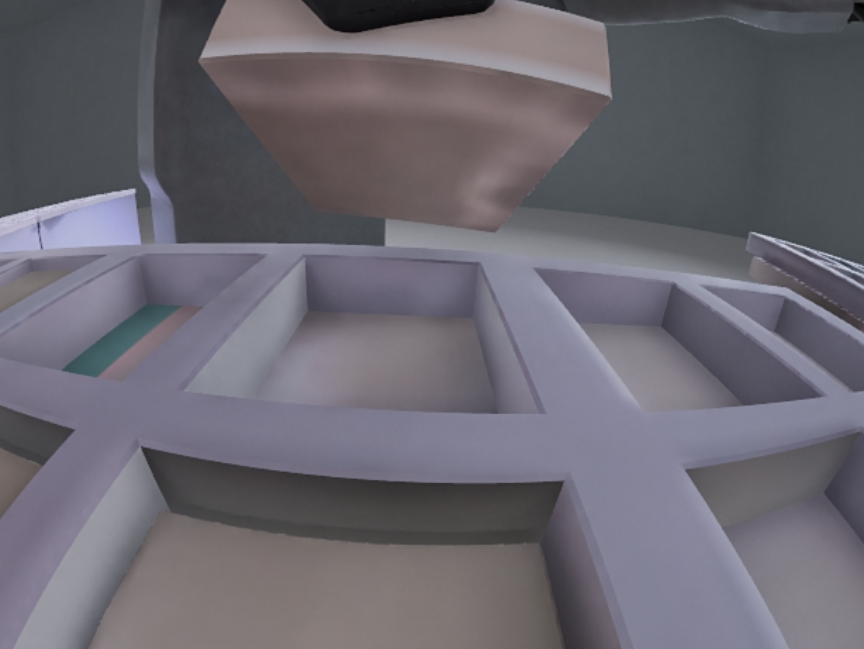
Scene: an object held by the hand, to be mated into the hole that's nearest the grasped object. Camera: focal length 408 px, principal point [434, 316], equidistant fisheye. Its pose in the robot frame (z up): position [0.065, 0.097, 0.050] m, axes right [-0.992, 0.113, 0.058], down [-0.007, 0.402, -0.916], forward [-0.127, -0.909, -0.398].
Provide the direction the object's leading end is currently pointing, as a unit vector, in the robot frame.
[0.12, 0.42, -0.90]
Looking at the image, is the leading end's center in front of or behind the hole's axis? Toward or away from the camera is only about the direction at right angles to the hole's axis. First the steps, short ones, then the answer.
Leading end at [401, 173], hole at [377, 305]
Gap along the axis ≈ 21.8 mm
Pushed straight in, it lands at [396, 316]
Its miss has a component of 11.3 px toward the viewer
Scale that way ≈ 2.43 px/mm
Offset = 11.3 / 2.43 = 4.7 mm
Answer: In front
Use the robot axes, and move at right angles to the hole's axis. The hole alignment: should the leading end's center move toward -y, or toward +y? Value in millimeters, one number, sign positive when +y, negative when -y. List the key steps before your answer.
Move to the right ≈ -3.2 mm, along [-1.00, 0.01, 0.00]
Move away from the viewer ≈ 4.7 mm, along [-0.01, -1.00, 0.00]
y: -3.2 × 0.01 + 4.7 × -1.0 = -4.7 mm
Answer: -4.7
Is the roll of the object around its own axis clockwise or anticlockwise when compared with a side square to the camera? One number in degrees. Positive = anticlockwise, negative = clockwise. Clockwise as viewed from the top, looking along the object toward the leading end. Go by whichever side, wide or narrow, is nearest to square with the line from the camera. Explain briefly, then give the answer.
Across its leading end, its midline runs from [275, 163] to [532, 192]
Square to the camera, that would run from [272, 159] to [529, 195]
So it's rolled about 4° clockwise
Answer: -4
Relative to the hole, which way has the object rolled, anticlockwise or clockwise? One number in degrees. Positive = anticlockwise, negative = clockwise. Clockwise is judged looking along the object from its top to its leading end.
0
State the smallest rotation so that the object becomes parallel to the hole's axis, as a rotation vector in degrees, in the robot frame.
[-25, 7, 0]
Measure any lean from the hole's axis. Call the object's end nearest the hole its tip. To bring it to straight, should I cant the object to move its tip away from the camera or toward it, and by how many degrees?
Tip away from the camera, 25°
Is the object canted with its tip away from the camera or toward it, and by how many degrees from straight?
Tip toward the camera, 25°
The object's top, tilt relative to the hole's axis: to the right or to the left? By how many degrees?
Right, 6 degrees
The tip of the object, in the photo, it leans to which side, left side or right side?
left
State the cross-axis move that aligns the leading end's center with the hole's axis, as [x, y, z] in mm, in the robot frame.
[3.2, -4.7, 0.0]
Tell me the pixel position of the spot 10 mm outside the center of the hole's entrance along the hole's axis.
[377, 246]
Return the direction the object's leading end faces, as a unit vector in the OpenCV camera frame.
[-0.12, 0.99, -0.04]
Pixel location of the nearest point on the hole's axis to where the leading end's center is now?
[379, 170]
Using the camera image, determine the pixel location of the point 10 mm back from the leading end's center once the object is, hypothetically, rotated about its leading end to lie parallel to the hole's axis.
[405, 103]
